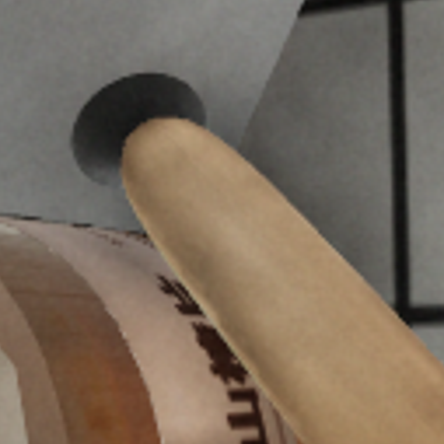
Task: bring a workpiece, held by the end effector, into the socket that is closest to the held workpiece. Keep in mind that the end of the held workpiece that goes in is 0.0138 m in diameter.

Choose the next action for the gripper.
Tilt the workpiece's back end 10.1 deg left and 17.8 deg toward the camera, pivoting on its leading end. Move the workpiece 0.8 mm away from the camera. Then slide it straight in.

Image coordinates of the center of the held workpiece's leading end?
(148, 140)

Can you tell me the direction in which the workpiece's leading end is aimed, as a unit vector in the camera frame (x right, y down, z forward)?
[-0.65, -0.56, 0.51]

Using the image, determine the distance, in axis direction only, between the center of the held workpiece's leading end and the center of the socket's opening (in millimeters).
3.3 mm

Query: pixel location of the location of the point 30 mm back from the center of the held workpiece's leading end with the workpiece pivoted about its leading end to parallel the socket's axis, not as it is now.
(234, 306)

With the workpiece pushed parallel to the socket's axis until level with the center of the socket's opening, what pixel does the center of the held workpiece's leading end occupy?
(140, 125)

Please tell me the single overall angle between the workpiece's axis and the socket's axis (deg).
20.4 deg

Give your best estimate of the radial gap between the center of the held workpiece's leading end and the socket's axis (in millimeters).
0.9 mm
